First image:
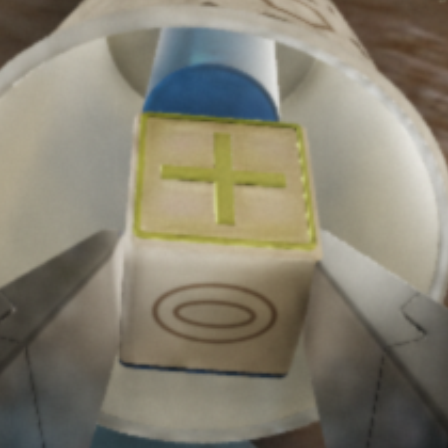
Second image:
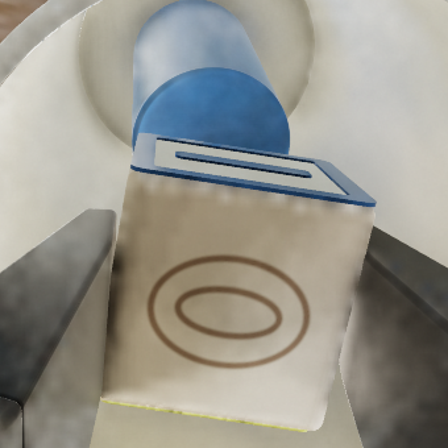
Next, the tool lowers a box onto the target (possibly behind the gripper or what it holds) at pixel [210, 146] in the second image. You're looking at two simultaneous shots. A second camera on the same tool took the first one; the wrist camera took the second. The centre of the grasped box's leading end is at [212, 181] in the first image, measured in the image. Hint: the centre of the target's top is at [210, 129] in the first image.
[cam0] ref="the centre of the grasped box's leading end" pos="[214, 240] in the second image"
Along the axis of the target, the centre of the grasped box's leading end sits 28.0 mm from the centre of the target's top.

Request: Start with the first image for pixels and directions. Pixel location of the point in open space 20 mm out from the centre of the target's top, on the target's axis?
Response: [206, 179]
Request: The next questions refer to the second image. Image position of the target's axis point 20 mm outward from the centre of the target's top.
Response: [221, 192]
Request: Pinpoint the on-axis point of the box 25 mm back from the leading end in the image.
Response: [230, 306]
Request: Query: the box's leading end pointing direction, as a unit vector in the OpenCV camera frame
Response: [0.02, -0.24, 0.97]
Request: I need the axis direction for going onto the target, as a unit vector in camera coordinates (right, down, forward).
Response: [0.01, -0.40, 0.92]
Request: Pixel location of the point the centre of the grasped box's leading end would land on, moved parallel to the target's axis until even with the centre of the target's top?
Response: [200, 168]
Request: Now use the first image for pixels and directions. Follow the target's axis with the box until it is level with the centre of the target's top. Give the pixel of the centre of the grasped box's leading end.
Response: [217, 110]
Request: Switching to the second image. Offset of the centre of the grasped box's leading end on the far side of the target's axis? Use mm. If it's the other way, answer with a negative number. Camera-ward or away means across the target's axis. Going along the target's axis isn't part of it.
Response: +4
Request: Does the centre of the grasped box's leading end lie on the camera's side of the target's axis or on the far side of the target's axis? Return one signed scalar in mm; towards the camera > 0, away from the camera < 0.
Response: -4
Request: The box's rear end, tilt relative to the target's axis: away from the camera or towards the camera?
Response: towards
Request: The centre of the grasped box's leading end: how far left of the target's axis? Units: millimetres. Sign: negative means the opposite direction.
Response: +3
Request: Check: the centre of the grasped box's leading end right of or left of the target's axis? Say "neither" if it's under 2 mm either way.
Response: left
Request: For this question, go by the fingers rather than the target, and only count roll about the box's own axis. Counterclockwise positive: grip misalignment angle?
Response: -6.7°
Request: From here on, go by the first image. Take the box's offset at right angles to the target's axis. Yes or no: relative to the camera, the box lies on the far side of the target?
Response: No
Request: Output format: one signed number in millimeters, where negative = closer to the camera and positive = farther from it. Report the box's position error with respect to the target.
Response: -5
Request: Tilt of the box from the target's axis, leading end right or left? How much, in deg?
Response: left, 2.0°
